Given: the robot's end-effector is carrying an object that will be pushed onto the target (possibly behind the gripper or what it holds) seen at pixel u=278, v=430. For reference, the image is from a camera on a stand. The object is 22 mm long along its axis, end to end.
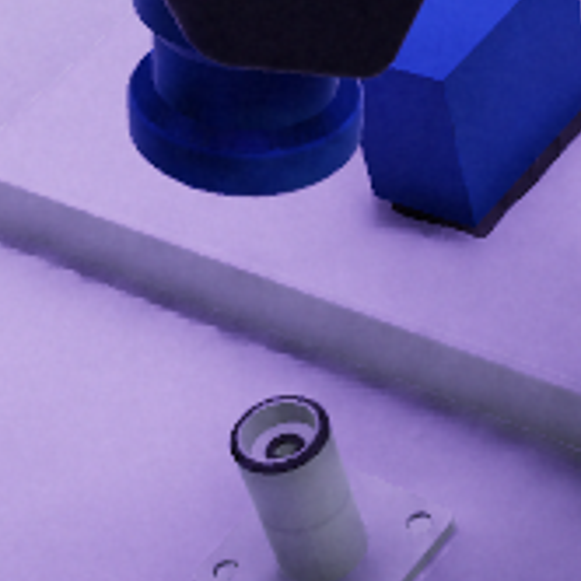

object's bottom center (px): [245, 132]
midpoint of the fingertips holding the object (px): [239, 4]
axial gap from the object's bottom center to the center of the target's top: 31.2 mm
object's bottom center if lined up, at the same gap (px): [157, 108]
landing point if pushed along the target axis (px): [352, 459]

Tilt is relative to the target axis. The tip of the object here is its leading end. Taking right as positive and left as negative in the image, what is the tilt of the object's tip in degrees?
-16°

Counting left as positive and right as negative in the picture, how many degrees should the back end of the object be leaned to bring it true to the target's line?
16°

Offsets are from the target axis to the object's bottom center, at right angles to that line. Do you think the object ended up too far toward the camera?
Yes

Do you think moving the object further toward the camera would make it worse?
Yes
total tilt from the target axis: 16°
